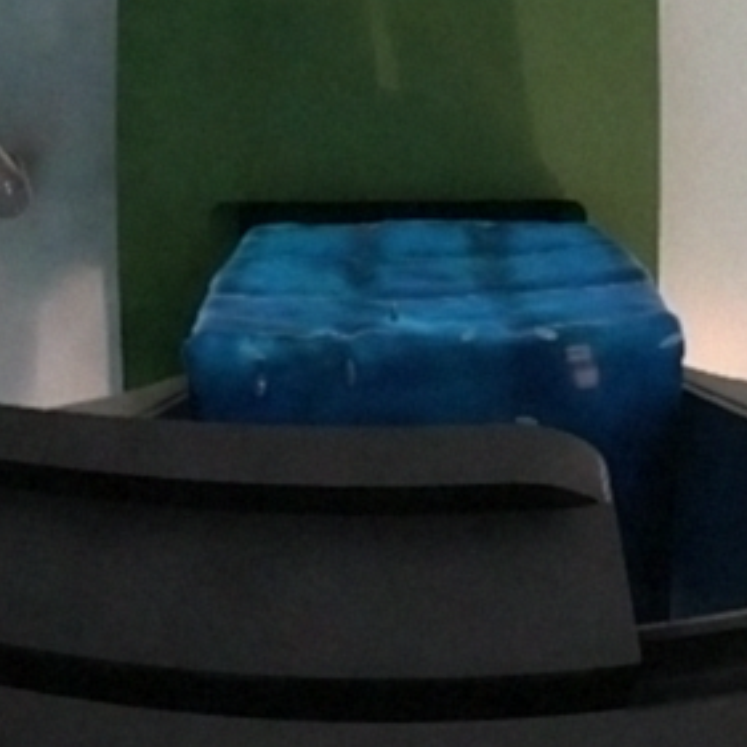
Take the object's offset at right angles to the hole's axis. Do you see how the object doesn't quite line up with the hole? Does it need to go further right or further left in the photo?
It needs to go further left.

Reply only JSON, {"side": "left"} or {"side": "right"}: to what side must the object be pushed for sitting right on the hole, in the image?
{"side": "left"}

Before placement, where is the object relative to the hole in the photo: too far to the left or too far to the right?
It's too far to the right.
